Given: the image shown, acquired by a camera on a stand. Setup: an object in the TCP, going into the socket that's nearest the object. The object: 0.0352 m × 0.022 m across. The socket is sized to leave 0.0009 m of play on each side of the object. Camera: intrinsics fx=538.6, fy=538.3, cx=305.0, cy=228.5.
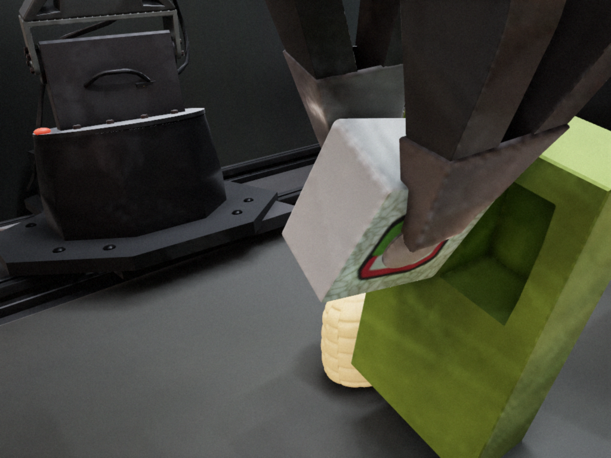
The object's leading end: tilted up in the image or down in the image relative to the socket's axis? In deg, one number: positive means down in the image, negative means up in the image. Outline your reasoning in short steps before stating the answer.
Leading end at (445, 200)
30 mm back along its center line: (349, 212)
If it were straight, that would be at (352, 234)
The difference has a component of 21.3 px up in the image
At about 4.61 px/mm, that's 21.3 / 4.61 = 4.6 mm
Its back end leans asin(4.6 / 30) = 9° that way, so its leading end points down in the image
So: 9
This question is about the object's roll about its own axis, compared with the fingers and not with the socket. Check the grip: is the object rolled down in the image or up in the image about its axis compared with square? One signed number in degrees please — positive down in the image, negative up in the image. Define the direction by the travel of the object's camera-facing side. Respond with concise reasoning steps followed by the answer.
Across its leading end, its midline runs from (421, 171) to (470, 231)
Square in the fingers, that would run from (418, 179) to (475, 223)
So it's rolled about 14° down in the image
So: 14
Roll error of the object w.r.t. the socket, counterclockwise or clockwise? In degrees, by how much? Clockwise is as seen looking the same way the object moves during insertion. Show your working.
Across its leading end, its midline runs from (421, 171) to (470, 231)
Matched to the socket, that would run from (417, 180) to (476, 222)
So it's rolled about 15° clockwise
So: clockwise, 15°
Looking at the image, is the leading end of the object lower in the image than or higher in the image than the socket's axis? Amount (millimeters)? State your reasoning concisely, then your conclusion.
Leading end at (445, 200), socket at (490, 245)
Gap along the axis ≈ 7.3 mm
Pushed straight in, it lands at (464, 193)
Its miss has a component of 58.0 px up in the image
Scale that way ≈ 4.0 px/mm
Offset = 58.0 / 4.0 = 14.5 mm
So: higher, 14.5 mm
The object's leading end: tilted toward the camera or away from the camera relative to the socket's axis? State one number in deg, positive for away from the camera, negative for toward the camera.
3
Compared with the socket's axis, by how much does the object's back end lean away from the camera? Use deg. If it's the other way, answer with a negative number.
-3
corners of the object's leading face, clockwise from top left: (458, 116), (515, 176), (433, 277), (391, 218)
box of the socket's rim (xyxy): [437, 159, 559, 327]
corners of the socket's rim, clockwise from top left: (473, 159), (559, 206), (506, 327), (437, 275)
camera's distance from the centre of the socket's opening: 14.2 cm
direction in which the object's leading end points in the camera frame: [0.83, -0.11, 0.55]
